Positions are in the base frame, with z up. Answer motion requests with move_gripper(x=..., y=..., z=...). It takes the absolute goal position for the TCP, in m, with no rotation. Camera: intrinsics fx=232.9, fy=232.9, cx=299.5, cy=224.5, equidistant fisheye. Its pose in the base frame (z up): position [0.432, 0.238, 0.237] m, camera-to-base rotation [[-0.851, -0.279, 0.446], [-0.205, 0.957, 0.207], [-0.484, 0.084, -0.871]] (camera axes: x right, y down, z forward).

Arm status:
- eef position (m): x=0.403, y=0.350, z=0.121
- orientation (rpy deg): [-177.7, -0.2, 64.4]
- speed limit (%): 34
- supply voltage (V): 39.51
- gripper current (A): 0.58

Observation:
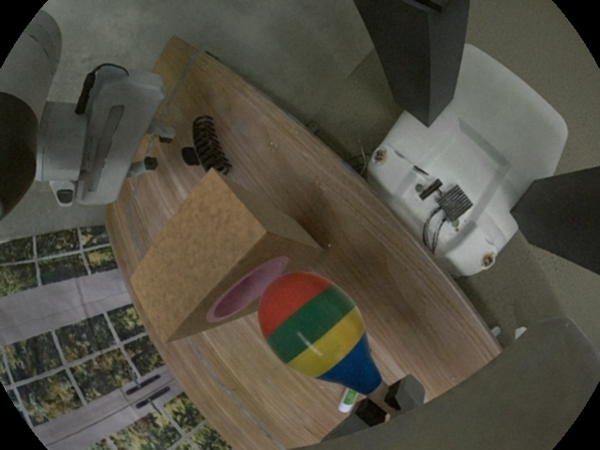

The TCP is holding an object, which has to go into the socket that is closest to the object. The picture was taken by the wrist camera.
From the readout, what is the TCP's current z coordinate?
0.121
